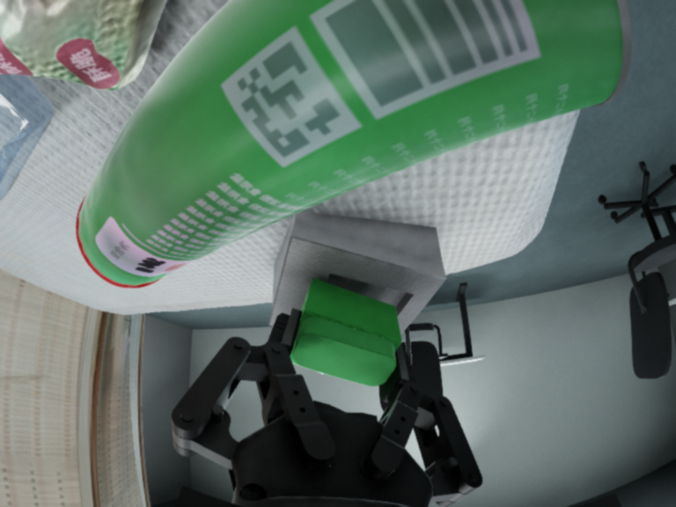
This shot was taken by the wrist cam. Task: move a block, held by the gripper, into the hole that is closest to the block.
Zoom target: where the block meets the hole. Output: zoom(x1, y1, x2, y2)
zoom(230, 240, 450, 460)
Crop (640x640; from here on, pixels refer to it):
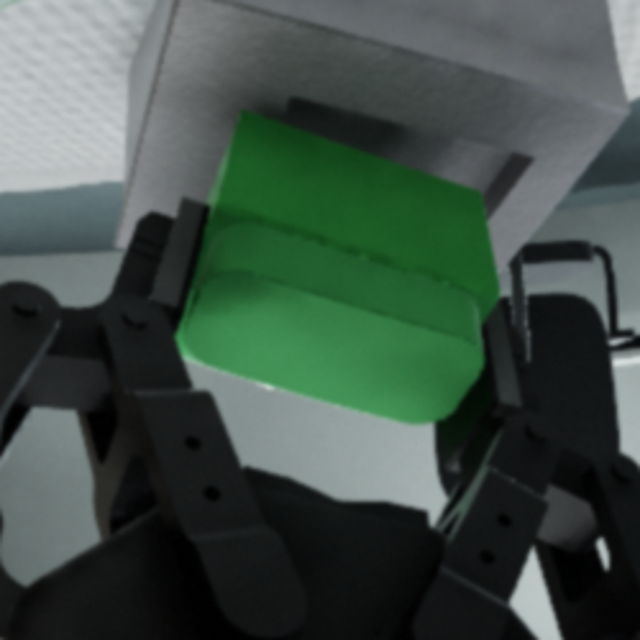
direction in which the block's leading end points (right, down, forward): [0.05, -0.40, 0.92]

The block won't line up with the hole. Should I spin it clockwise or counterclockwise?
Spin it 2° counterclockwise.

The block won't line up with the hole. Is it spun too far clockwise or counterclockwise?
It's spun 2° too far clockwise.
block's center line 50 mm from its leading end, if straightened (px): (308, 429)
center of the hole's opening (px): (374, 201)
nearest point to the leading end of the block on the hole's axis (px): (373, 246)
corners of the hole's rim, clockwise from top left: (291, 95), (535, 157), (439, 283), (231, 237)

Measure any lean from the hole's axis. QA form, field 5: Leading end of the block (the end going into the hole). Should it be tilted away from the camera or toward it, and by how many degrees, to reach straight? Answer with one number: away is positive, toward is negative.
-18°
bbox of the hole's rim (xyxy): [231, 95, 535, 283]

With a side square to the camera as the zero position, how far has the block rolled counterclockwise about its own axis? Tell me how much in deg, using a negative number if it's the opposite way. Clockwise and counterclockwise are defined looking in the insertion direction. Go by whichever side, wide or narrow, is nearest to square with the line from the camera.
-17
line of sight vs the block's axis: 37°
